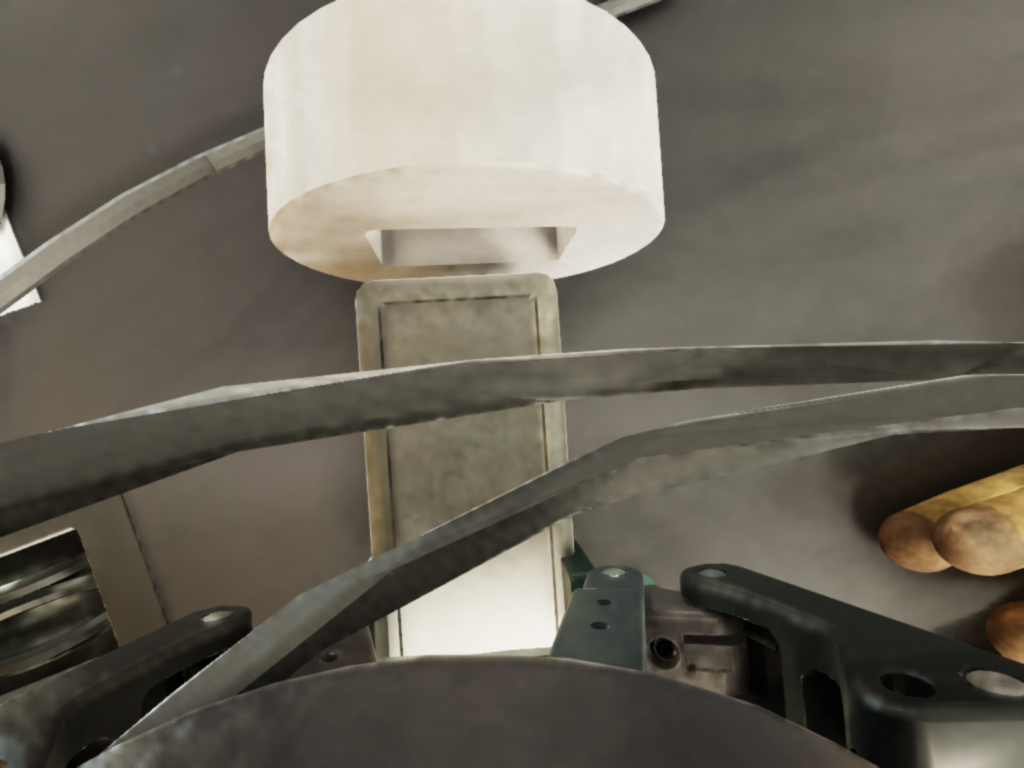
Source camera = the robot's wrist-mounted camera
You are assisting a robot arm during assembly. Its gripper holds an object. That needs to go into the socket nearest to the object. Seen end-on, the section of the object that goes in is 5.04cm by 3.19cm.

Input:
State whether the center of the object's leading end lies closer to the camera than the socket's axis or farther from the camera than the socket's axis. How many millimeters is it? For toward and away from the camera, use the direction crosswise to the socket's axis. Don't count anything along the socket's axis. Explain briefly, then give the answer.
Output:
Leading end at (457, 285), socket at (472, 247)
Gap along the axis ≈ 8.7 mm
Pushed straight in, it lands at (455, 253)
Its miss has a component of 5.5 px farther from the camera
Scale that way ≈ 1.08 px/mm
Offset = 5.5 / 1.08 = 5.1 mm
=> 5.1 mm farther

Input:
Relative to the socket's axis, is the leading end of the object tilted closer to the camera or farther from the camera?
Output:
closer

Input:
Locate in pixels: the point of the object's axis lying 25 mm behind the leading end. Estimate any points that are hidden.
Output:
(464, 377)

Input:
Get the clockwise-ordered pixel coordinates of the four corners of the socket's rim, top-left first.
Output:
(362, 230), (580, 224), (557, 261), (383, 266)

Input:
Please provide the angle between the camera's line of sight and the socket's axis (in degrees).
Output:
73

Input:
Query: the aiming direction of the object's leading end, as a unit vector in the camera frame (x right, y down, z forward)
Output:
[-0.07, -1.00, 0.01]

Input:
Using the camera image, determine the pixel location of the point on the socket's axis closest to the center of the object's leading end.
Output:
(474, 280)
